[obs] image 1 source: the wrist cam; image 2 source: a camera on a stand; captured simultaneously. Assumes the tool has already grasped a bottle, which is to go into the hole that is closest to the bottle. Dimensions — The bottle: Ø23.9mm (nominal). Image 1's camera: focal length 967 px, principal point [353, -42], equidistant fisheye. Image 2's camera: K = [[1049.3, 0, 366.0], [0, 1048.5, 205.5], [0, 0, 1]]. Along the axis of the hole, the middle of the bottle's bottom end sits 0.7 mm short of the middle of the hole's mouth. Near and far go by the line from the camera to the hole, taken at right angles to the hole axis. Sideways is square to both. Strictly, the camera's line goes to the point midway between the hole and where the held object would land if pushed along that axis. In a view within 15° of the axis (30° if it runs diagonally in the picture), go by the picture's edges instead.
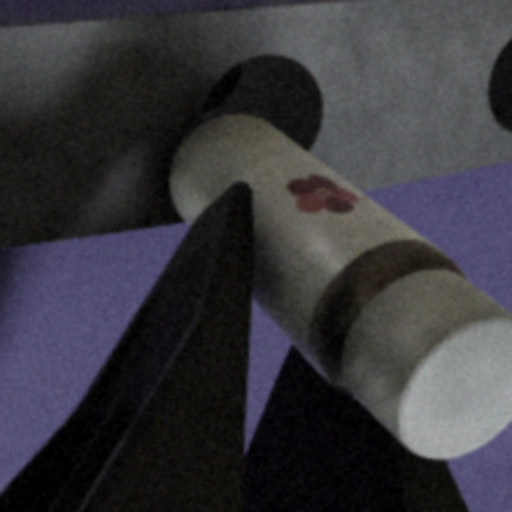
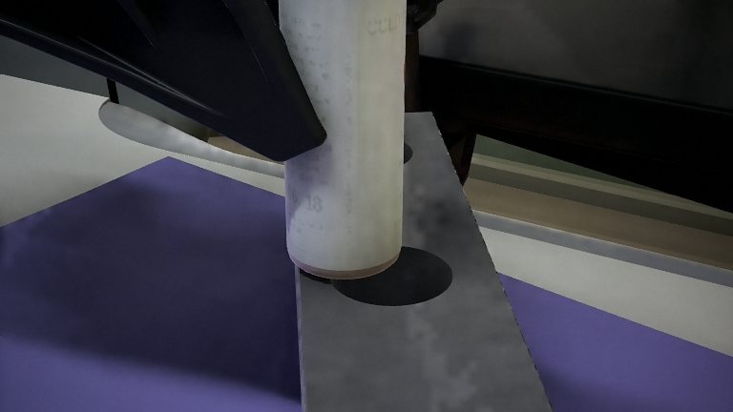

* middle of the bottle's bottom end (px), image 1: [226, 170]
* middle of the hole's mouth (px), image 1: [263, 119]
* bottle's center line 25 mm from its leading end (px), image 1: [284, 225]
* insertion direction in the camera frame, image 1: [-0.49, -0.17, 0.86]
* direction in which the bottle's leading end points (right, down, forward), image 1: [-0.49, -0.17, 0.86]
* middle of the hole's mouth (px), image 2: [391, 274]
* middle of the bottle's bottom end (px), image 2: [344, 255]
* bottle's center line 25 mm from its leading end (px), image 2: [343, 144]
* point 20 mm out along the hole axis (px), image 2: [391, 184]
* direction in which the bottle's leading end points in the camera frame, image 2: [0.00, 0.90, 0.43]
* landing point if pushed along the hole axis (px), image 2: [344, 258]
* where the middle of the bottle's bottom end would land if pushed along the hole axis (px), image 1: [224, 169]

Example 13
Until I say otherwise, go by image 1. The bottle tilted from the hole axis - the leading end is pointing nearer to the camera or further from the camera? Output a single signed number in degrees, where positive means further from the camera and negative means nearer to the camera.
0

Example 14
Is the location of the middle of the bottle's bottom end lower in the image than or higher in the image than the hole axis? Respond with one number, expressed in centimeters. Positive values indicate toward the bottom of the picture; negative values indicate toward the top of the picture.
+1.18

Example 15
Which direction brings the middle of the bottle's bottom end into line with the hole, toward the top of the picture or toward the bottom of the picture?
up

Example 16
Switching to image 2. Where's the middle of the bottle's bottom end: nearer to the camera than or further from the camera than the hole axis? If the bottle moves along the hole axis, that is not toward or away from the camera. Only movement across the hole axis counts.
further

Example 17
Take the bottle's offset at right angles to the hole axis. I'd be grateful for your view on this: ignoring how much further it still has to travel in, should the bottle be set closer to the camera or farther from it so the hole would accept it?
closer

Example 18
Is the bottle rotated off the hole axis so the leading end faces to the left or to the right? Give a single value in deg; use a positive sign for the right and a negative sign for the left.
0
